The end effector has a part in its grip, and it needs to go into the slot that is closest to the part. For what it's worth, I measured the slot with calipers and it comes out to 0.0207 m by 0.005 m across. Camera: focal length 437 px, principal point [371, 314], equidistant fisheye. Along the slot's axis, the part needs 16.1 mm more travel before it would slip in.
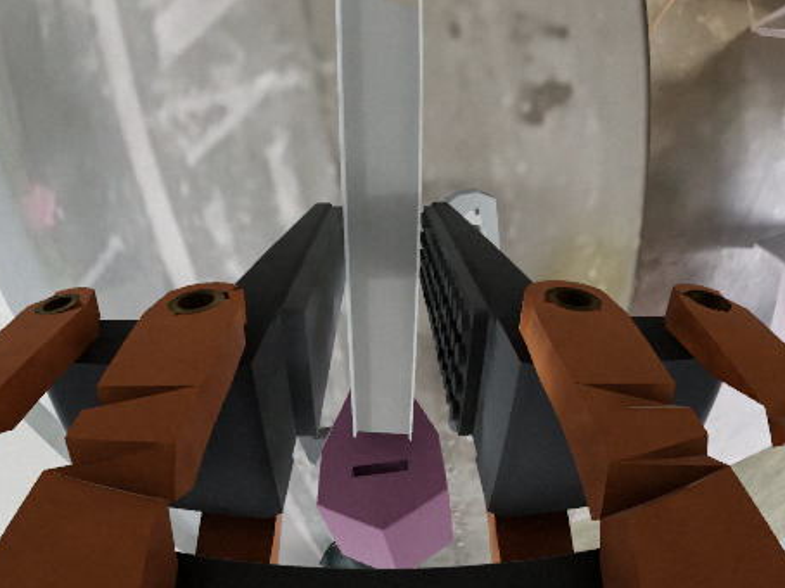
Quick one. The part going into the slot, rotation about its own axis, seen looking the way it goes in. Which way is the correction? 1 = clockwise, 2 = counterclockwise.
2
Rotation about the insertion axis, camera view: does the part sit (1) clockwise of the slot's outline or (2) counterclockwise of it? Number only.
1
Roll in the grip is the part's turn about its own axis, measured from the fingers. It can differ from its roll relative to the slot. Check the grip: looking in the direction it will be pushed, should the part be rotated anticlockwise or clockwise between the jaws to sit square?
It should be rotated anticlockwise between the jaws.
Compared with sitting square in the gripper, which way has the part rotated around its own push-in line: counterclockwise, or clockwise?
It has rotated clockwise, by 5.2 degrees.
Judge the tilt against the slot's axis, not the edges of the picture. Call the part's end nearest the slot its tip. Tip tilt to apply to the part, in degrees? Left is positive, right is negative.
-10.1°
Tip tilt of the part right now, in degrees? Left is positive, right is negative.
+10.1°
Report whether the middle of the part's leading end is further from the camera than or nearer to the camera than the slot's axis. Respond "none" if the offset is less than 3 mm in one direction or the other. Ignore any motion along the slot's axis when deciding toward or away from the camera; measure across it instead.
none
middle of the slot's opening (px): [379, 468]
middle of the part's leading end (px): [382, 434]
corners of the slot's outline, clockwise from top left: [352, 466], [407, 459], [408, 470], [351, 477]
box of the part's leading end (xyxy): [353, 429, 411, 440]
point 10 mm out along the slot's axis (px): [374, 451]
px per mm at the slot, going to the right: 2.8
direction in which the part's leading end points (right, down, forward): [0.02, 0.87, 0.49]
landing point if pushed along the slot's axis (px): [390, 463]
